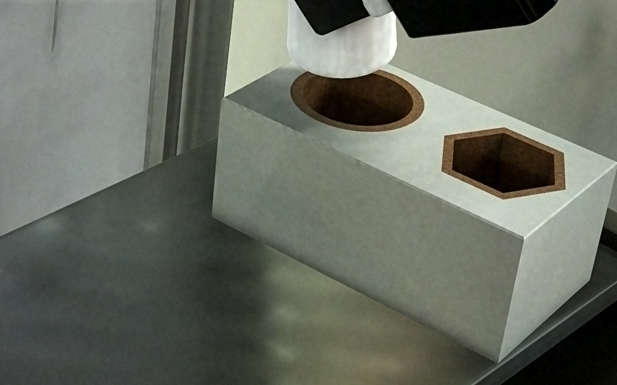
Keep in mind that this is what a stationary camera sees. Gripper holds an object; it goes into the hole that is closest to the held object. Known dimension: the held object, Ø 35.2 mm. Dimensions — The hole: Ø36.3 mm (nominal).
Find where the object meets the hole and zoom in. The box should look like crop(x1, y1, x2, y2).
crop(180, 0, 450, 270)
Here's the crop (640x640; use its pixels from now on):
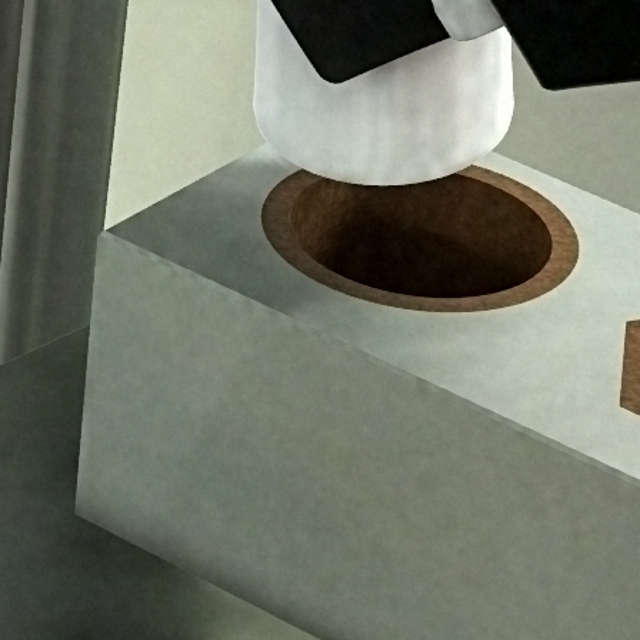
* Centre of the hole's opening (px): [420, 230]
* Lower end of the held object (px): [383, 120]
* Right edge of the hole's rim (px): [552, 247]
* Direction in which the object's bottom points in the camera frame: [0.01, 0.78, 0.62]
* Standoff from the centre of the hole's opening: 13.8 mm
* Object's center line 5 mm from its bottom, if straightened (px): [387, 87]
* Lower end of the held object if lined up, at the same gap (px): [432, 141]
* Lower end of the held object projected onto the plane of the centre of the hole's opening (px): [372, 208]

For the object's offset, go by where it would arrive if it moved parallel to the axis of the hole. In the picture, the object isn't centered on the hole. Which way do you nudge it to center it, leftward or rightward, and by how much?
Rightward, 7.0 mm

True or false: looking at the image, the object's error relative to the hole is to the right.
False

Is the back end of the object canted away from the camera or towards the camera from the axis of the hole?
Towards

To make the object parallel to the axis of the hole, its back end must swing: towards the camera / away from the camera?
Away

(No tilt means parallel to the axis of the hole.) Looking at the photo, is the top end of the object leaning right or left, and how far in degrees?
Left, 5.9°

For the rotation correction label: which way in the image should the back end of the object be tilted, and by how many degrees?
Right, 5.9°

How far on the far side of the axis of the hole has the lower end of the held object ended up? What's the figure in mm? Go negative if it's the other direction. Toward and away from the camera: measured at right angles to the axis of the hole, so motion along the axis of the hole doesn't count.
4.3

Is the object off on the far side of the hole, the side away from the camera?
Yes
